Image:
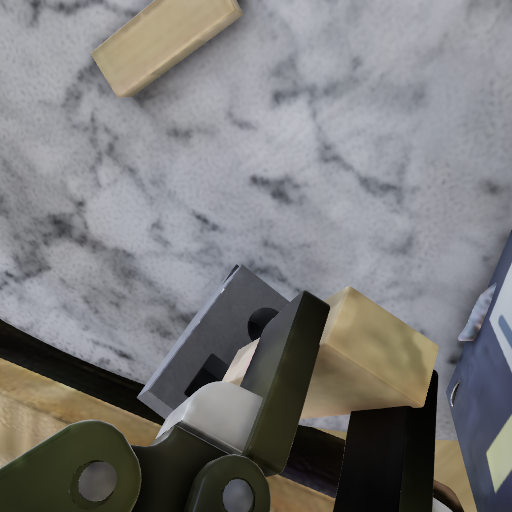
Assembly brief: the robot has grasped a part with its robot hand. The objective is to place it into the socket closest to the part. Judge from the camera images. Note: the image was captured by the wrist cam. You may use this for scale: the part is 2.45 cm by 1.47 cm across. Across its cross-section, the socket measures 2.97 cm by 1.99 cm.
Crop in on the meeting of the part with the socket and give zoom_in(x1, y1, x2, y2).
zoom_in(130, 202, 440, 512)
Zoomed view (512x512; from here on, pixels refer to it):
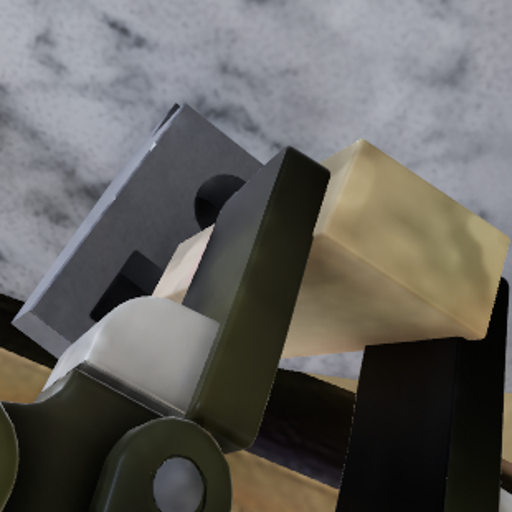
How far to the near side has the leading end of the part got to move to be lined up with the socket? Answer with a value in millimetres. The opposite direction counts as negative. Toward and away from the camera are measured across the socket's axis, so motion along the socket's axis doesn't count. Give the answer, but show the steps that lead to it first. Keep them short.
Leading end at (211, 302), socket at (159, 317)
Gap along the axis ≈ 27.1 mm
Pushed straight in, it lands at (170, 314)
Its miss has a component of 11.2 px to the far side
Scale that way ≈ 3.87 px/mm
Offset = 11.2 / 3.87 = 2.9 mm
So: +2.9
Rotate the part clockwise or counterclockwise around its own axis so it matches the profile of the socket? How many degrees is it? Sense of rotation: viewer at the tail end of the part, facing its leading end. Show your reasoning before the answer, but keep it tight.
Across its leading end, its midline runs from (163, 272) to (257, 332)
Matched to the socket, that would run from (166, 268) to (255, 336)
So it's rolled about 5° counterclockwise
So: clockwise, 5°
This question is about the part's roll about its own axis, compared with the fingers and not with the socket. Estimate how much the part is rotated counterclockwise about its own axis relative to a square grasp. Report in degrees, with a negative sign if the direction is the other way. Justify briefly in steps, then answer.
Across its leading end, its midline runs from (163, 272) to (257, 332)
Square in the fingers, that would run from (162, 274) to (258, 330)
So it's rolled about 2° clockwise
So: -2
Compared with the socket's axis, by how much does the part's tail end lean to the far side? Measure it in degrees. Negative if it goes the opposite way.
-1
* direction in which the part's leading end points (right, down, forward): [-0.35, 0.37, 0.86]
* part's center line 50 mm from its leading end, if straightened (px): (330, 265)
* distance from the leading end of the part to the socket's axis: 2.9 mm
